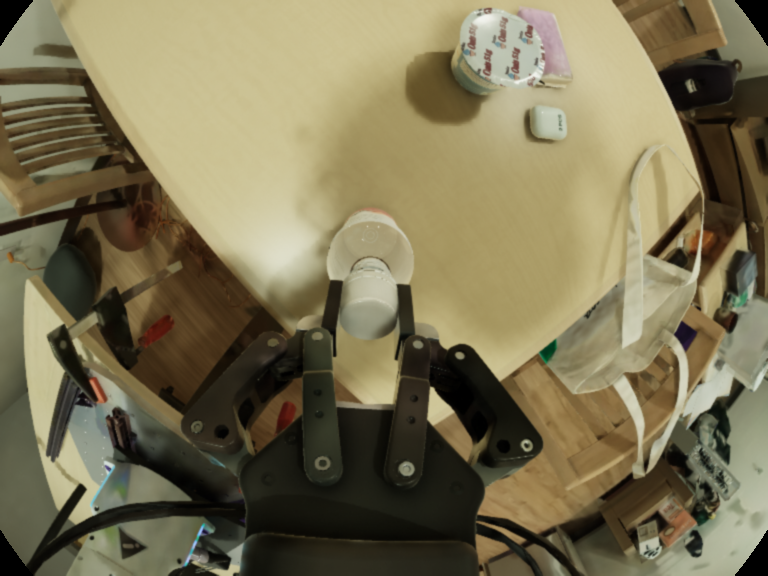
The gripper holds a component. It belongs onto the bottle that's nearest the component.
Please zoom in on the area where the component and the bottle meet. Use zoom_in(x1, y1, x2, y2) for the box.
zoom_in(330, 250, 430, 350)
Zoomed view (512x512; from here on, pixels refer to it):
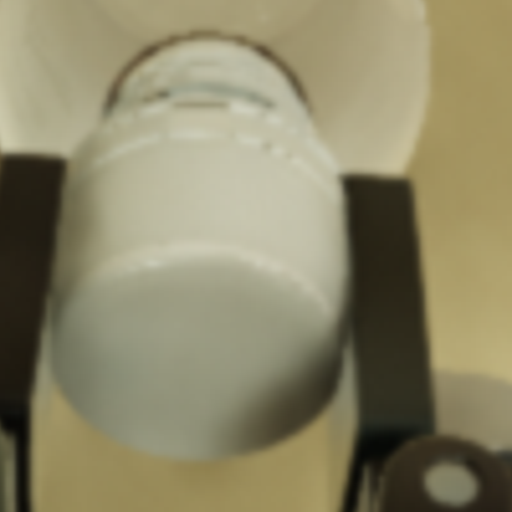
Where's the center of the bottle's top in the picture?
x=206, y=189
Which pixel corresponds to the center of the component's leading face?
x=203, y=214
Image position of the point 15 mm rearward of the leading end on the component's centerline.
x=199, y=308
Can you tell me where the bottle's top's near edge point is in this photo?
x=206, y=80
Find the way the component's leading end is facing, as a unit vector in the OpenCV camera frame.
[0.00, -0.62, 0.78]
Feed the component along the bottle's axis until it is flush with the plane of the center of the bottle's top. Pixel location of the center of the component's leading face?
x=203, y=194
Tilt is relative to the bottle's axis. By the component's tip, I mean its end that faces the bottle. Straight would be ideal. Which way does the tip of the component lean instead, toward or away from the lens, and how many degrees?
Toward the lens, 20°
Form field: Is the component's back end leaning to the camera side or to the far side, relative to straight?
The back end leans 20° to the far side.
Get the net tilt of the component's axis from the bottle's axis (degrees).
20
